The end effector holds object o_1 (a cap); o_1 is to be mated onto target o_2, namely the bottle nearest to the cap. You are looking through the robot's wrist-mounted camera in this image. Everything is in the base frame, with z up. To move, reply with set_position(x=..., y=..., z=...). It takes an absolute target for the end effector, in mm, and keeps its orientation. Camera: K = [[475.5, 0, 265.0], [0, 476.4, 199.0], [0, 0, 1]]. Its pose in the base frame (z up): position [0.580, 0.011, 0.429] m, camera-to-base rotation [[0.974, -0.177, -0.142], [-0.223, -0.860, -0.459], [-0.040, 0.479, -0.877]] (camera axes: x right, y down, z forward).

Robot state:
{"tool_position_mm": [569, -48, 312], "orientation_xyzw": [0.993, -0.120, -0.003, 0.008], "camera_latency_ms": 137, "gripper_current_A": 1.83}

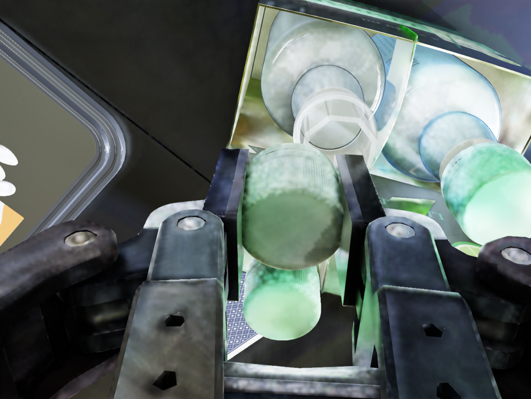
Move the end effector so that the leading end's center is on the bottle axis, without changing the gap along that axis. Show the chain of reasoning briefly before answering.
Now at [569, -48, 312]
Move by [14, 4, 0]
x: 569 + 14 = 583
y: -48 + 4 = -44
z: 312 + 0 = 312
Answer: set_position(x=583, y=-44, z=312)
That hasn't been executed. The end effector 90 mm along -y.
set_position(x=569, y=-138, z=312)
